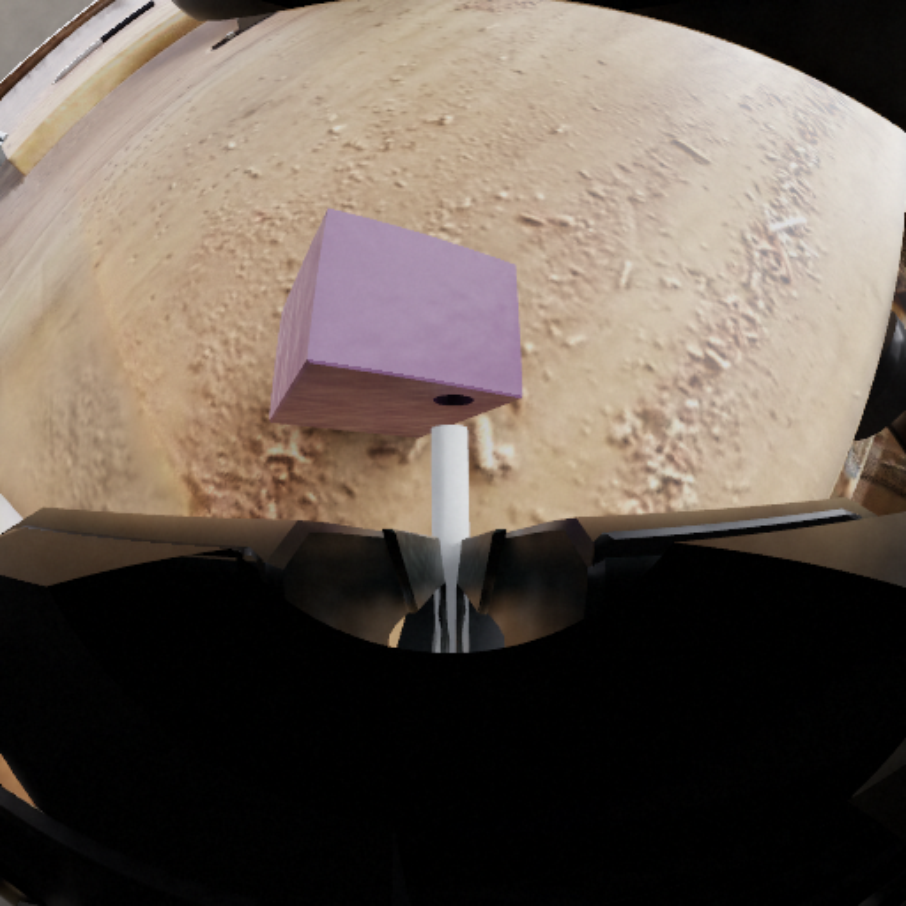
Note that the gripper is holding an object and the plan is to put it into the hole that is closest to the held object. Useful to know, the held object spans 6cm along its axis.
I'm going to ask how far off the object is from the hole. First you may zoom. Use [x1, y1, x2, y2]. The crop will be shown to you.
[310, 320, 550, 560]
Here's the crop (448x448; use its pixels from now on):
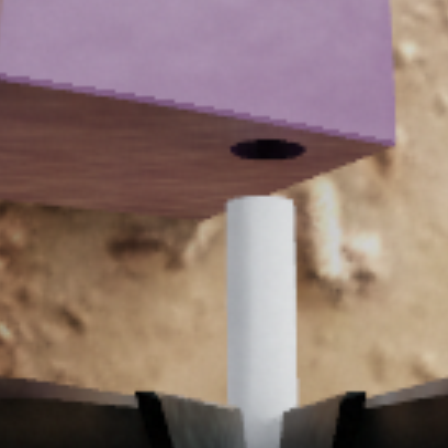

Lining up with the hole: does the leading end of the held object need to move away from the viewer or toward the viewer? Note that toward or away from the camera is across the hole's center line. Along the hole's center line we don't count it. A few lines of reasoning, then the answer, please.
Leading end at (259, 204), hole at (267, 150)
Gap along the axis ≈ 7.3 mm
Pushed straight in, it lands at (260, 143)
Its miss has a component of 7.2 px toward the viewer
Scale that way ≈ 2.34 px/mm
Offset = 7.2 / 2.34 = 3.1 mm
=> Away

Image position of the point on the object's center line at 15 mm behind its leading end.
(261, 334)

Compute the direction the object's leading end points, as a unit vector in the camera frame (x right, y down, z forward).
[-0.01, -0.98, 0.17]

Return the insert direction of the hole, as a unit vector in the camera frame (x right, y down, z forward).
[0.00, -0.99, 0.16]

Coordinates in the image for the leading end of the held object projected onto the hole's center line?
(267, 209)
